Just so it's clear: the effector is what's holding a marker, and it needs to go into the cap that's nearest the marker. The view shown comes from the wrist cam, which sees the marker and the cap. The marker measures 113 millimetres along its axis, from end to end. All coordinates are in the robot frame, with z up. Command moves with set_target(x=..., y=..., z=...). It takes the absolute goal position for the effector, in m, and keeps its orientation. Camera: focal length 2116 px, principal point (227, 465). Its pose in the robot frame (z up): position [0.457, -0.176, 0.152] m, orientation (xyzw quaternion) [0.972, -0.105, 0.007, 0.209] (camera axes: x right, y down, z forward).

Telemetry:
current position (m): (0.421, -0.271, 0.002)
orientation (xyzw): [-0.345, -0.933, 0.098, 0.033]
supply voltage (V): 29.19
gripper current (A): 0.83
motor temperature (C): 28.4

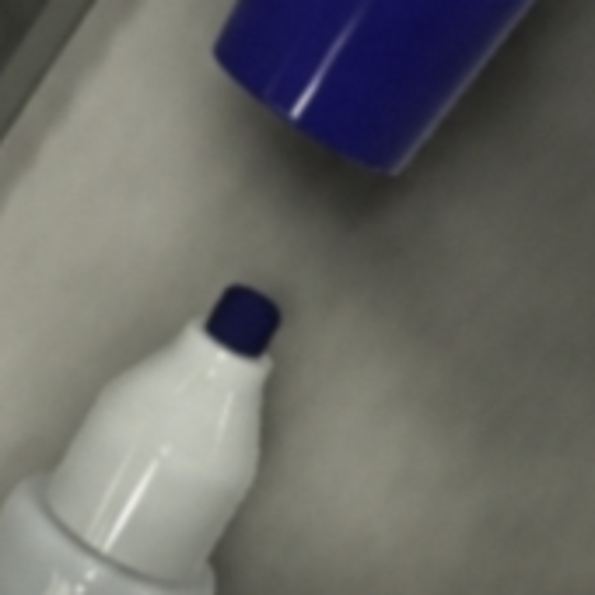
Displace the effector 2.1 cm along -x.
set_target(x=0.400, y=-0.271, z=0.002)
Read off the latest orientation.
[-0.345, -0.933, 0.098, 0.033]
